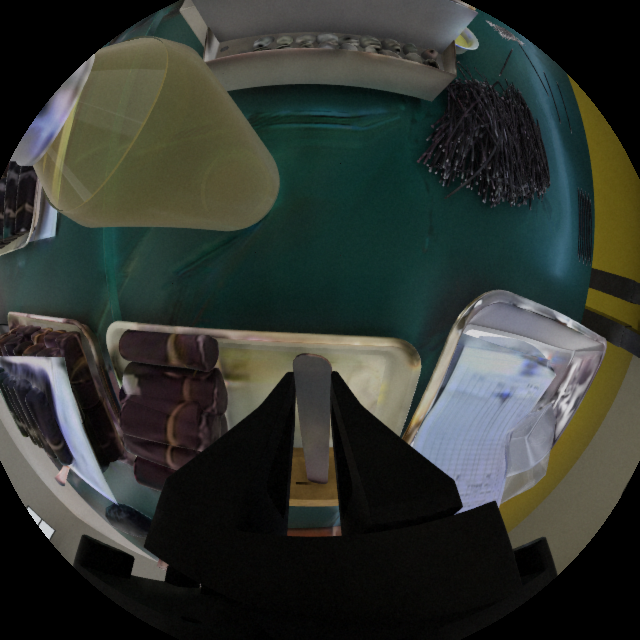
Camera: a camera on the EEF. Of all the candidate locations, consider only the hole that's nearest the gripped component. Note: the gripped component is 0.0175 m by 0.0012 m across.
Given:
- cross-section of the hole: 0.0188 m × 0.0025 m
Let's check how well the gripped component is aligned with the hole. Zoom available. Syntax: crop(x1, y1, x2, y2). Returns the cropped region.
crop(260, 420, 360, 520)
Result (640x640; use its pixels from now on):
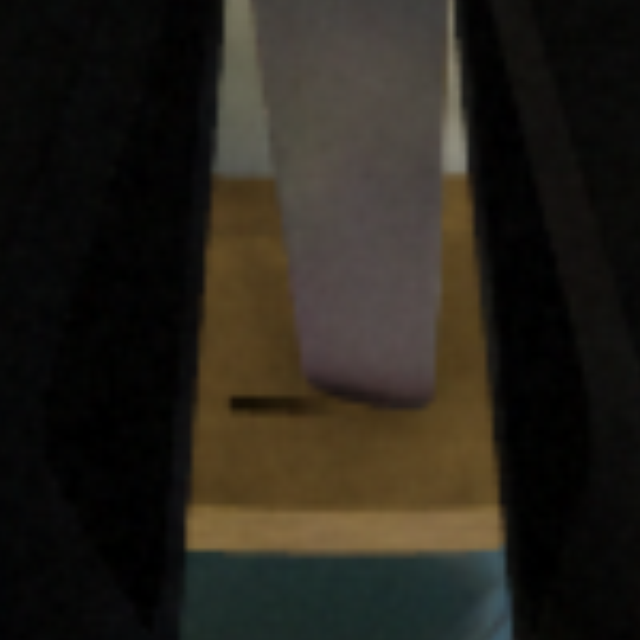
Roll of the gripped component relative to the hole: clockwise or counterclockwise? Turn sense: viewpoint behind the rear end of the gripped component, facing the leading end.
Clockwise
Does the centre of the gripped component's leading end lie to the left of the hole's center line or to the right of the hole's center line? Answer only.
Right
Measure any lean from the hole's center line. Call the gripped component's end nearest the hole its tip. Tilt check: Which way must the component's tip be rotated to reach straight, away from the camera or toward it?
The tip must be rotated 4° away from the camera.
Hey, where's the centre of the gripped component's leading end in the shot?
(369, 402)
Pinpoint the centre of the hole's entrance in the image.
(297, 405)
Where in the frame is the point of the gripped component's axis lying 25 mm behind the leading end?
(366, 337)
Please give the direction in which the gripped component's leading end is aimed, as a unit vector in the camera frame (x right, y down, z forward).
[0.01, 0.86, 0.52]
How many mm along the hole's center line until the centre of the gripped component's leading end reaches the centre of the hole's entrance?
Can't tell exactly at this size: about 0 to 5 mm. A closer look would settle it.
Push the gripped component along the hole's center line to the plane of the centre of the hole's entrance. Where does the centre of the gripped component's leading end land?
(369, 404)
